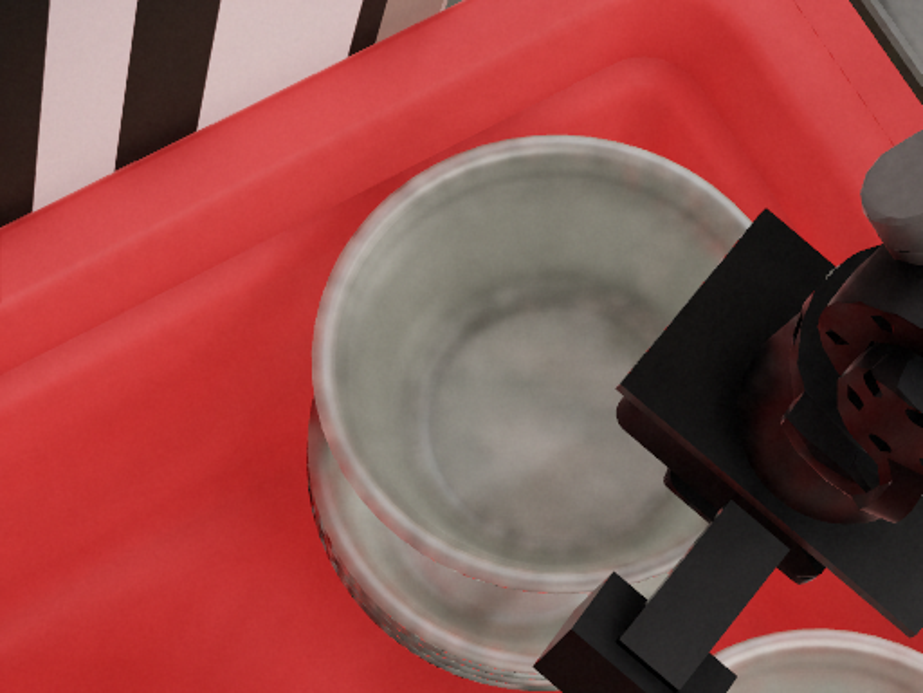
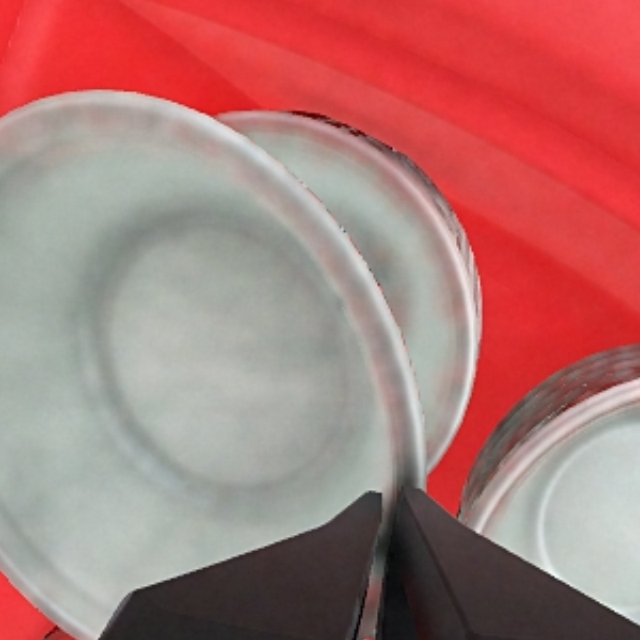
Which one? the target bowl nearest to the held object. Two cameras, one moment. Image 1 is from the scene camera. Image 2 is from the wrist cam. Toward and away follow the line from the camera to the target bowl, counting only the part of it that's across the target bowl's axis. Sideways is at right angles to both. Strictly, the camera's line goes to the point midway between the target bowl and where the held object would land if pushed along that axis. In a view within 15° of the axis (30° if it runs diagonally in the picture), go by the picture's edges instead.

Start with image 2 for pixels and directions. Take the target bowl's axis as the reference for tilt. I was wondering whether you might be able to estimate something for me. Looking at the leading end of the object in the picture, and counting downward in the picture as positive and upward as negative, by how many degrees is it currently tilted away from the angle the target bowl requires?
-4°
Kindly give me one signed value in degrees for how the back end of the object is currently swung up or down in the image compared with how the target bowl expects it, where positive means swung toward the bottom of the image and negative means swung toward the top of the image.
+4°
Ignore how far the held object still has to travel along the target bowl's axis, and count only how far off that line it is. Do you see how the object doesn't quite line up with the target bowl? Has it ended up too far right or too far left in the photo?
It's ended up too far right.
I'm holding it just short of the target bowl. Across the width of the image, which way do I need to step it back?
To the left.
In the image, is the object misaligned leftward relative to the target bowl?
No
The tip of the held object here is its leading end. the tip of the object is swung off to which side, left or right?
right
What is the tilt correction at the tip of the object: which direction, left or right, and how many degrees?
Left, 8°
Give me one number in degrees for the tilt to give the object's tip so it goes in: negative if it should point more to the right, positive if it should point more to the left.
+8°
